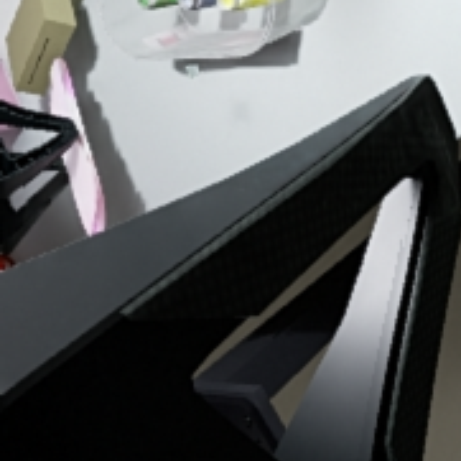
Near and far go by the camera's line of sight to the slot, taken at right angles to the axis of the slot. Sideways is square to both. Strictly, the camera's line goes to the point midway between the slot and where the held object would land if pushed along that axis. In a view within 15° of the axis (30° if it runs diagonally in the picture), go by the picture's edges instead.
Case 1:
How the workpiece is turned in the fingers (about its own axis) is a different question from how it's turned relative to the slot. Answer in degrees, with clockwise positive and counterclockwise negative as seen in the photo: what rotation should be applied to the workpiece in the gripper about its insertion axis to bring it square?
-8.7°
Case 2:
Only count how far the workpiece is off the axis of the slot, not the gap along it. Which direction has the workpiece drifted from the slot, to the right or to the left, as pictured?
It has drifted to the right.
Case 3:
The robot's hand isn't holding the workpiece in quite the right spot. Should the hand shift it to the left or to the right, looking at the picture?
It should shift it to the left.
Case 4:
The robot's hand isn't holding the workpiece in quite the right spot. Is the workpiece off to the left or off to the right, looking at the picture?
It's off to the right.
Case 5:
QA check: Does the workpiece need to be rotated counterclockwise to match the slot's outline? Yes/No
No
